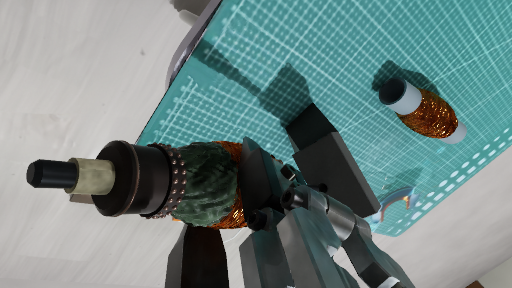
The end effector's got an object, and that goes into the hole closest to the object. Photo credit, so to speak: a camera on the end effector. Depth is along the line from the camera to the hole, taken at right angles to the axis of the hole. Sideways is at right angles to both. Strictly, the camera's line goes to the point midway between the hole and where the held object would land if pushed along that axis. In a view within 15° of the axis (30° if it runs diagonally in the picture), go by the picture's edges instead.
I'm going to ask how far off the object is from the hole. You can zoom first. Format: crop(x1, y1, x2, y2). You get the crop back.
crop(270, 140, 370, 240)
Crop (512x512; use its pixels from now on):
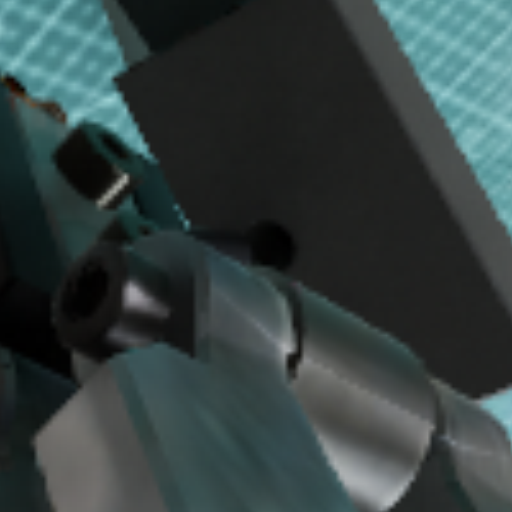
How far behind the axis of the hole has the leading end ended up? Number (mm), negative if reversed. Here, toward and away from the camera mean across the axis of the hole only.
+3.5
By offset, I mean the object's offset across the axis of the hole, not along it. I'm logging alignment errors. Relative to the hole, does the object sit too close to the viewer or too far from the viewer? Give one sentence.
It sits too far from the viewer.
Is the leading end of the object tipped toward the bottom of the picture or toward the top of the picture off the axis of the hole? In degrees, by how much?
Can't tell exactly from this view: probably between 1 degree down and 72 degrees down. A closer look or another angle would help.
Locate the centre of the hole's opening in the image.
[266, 249]
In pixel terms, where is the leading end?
[233, 254]
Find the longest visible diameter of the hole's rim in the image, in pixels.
59
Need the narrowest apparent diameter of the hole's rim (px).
53
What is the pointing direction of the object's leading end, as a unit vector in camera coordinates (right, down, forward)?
[0.59, 0.14, 0.80]
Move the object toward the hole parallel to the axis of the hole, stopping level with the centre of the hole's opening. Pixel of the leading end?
[238, 251]
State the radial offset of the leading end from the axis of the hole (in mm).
3.9
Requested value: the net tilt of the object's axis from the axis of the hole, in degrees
13
